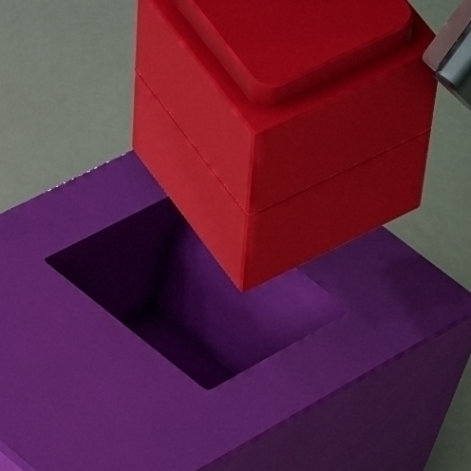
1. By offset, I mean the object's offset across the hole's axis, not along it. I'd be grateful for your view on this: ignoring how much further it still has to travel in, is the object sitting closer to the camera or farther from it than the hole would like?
closer

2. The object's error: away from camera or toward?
Toward the camera.

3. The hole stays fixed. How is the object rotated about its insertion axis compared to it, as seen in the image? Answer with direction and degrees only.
clockwise 14 degrees

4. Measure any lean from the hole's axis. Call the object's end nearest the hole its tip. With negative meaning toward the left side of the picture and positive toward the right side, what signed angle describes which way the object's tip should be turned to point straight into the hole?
-9°

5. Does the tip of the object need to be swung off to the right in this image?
No.

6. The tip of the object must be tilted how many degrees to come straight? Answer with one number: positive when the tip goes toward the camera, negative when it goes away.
+18°

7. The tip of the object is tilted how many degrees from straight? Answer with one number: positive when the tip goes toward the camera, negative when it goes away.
-18°

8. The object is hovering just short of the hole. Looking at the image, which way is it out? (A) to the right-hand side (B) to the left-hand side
A

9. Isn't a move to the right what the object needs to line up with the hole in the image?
No

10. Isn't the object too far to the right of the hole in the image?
Yes
